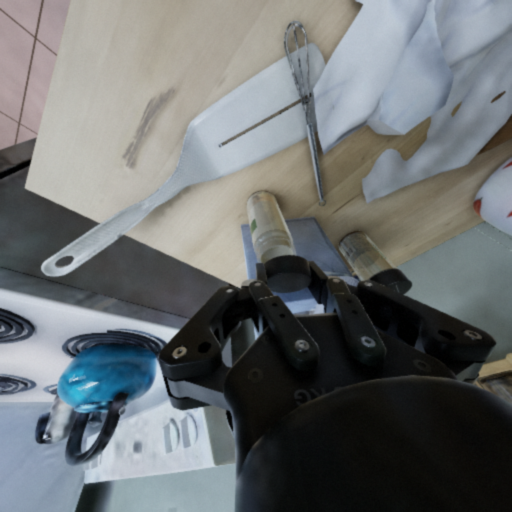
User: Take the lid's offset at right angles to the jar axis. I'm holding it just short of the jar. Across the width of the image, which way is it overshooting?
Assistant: To the right.
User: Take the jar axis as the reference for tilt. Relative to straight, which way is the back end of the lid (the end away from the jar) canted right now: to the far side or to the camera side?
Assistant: Far side
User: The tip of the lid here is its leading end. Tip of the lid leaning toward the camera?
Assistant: Yes
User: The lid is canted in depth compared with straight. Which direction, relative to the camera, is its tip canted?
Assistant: Toward the camera
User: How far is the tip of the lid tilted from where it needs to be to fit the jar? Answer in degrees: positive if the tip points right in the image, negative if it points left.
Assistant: +9.3°
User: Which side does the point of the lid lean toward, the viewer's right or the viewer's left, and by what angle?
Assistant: The viewer's right, 9.3°
